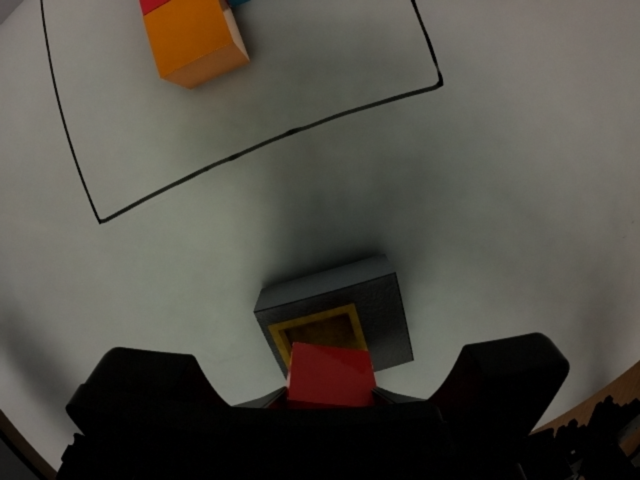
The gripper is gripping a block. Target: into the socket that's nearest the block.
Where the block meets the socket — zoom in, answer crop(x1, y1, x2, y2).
crop(220, 290, 380, 450)
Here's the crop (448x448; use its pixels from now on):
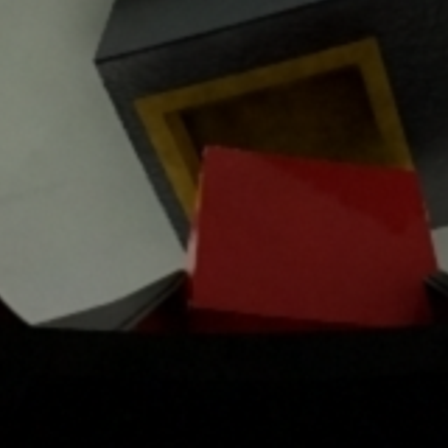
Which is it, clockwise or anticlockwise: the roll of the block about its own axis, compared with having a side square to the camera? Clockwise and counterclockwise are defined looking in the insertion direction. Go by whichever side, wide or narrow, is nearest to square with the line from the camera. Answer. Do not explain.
Clockwise
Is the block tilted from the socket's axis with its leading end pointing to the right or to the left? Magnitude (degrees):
0.2° left
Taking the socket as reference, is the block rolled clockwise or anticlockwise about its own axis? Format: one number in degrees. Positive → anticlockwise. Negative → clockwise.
-27.3
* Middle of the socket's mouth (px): [288, 166]
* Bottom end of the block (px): [292, 234]
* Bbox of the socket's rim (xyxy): [161, 62, 405, 254]
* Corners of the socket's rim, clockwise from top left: [161, 113], [358, 62], [405, 212], [227, 254]
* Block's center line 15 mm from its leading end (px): [295, 289]
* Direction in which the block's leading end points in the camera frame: [-0.02, -0.33, 0.94]
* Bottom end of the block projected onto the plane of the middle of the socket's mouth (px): [290, 173]
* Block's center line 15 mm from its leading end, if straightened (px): [294, 287]
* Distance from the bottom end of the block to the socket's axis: 2.0 mm
